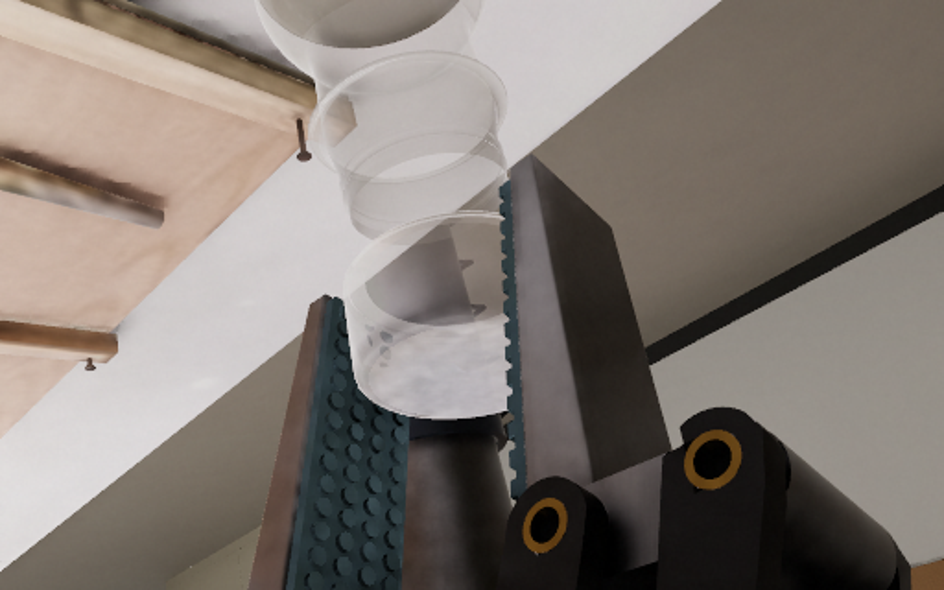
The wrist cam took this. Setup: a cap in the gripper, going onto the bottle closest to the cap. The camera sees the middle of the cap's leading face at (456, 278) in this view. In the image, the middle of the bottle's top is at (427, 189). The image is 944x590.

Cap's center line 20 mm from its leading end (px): (468, 372)
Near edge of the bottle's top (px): (414, 141)
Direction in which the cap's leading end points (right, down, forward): [-0.12, -0.83, 0.54]
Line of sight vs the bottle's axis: 57.7 deg
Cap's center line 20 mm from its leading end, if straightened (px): (481, 376)
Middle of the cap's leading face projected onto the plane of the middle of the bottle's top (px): (431, 187)
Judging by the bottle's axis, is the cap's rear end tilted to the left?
Yes
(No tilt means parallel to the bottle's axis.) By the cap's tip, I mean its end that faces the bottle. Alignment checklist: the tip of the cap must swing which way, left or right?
left
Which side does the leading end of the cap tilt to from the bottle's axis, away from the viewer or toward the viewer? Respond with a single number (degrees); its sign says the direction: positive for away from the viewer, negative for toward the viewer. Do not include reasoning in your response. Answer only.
+8.1
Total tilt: 10.1 deg
